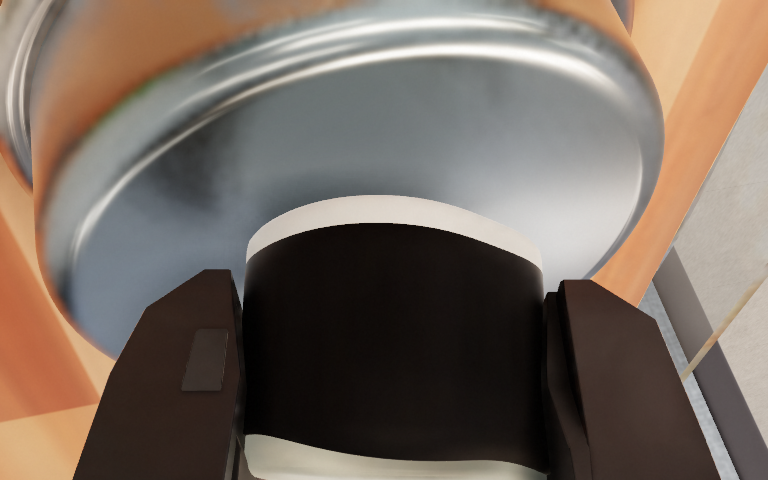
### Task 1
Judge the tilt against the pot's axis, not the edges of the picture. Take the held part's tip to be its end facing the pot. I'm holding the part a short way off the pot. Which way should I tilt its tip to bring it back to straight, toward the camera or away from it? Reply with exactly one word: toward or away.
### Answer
away
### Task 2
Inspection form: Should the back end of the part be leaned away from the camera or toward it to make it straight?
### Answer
The back end should be leaned 14° toward the camera.
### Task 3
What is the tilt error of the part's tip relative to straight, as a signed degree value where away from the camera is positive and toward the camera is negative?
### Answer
-14°
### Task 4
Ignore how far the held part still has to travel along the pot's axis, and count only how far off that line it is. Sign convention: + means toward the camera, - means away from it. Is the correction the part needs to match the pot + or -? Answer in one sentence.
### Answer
The correction is -.
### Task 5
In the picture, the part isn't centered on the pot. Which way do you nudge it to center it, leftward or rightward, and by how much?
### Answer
Leftward, 2.9 mm
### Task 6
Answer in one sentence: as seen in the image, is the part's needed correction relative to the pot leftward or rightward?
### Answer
Its needed correction is leftward.
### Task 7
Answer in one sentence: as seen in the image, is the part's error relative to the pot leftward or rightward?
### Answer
Its error is rightward.
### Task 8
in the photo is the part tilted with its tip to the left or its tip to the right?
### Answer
right
